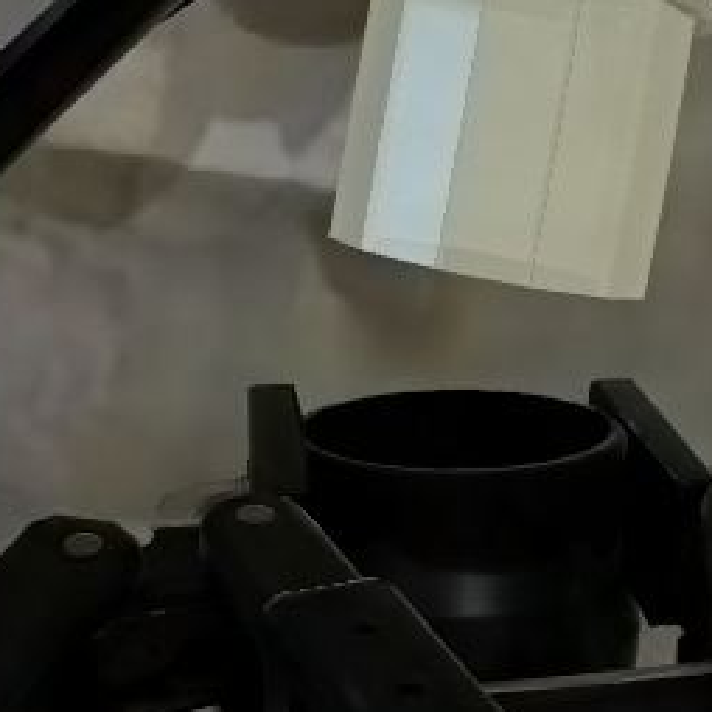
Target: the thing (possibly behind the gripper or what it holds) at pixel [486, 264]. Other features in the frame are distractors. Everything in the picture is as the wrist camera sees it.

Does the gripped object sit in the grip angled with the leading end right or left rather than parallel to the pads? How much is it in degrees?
1 deg left

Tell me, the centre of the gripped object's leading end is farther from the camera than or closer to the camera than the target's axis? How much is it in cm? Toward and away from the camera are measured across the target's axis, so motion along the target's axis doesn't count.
Hard to tell from this view: somewhere between 0.40 cm closer and 1.40 cm farther. I'd look again from closer, or from another side.

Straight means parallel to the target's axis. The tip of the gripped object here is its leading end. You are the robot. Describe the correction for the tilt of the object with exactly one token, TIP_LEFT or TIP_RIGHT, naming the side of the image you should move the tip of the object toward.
TIP_RIGHT

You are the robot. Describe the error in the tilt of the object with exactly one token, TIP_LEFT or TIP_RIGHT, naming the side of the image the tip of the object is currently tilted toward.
TIP_LEFT

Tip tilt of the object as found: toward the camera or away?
As found, the tip is tilted 2° toward the camera.

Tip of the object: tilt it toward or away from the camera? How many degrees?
Away, 2°

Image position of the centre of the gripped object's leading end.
[456, 424]

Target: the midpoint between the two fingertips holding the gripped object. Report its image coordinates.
[441, 434]

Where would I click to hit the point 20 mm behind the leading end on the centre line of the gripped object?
[456, 559]

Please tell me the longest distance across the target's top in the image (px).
314

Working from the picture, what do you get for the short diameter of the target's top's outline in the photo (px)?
27

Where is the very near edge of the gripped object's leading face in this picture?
[447, 474]

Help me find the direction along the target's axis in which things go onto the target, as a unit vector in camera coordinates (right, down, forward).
[0.17, -0.97, -0.14]

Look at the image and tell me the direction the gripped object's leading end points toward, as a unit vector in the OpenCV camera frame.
[-0.03, -0.99, -0.15]

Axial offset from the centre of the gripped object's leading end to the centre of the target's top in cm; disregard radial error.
2.30 cm

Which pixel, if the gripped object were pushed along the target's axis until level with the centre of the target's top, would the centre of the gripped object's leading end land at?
[489, 260]
